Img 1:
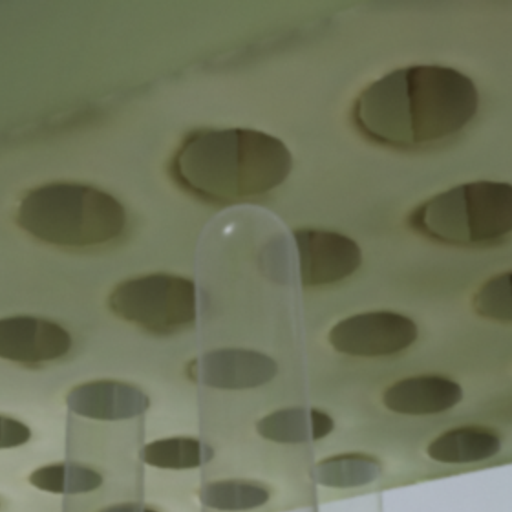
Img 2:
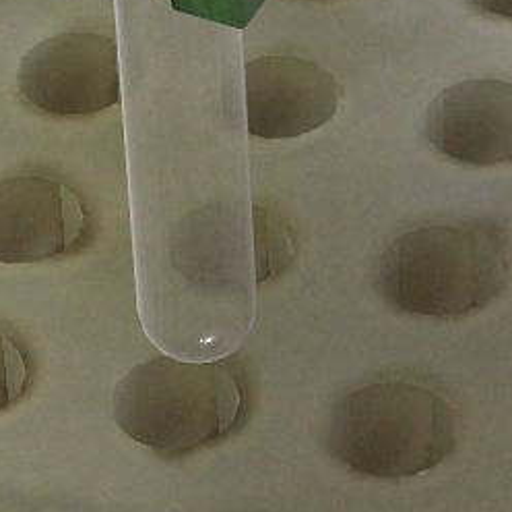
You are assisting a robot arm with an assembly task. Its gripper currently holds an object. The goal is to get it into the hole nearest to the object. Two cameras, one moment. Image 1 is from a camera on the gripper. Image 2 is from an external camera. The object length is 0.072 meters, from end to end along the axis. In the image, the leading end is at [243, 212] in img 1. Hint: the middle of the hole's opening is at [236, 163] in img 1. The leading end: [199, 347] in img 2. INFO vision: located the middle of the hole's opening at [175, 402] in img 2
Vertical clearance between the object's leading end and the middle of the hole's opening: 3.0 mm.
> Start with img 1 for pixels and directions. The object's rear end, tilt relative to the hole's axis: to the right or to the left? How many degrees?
right, 1 degree
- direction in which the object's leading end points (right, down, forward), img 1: [-0.06, -0.88, 0.46]
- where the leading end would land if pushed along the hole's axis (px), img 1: [243, 190]
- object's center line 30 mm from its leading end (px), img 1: [257, 465]
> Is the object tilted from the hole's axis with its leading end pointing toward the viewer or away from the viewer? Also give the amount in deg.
toward, 1 degree
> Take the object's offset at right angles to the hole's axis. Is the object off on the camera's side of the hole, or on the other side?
the other side
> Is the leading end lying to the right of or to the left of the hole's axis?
right
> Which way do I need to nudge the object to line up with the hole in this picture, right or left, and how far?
Left, 1 mm
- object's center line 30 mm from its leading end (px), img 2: [184, 110]
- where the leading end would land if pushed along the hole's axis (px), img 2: [201, 368]
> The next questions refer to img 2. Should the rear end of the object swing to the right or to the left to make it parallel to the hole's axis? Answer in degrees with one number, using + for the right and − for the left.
0
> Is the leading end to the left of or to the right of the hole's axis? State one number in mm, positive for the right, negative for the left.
3
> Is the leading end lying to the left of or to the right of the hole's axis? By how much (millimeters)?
right, 3 mm
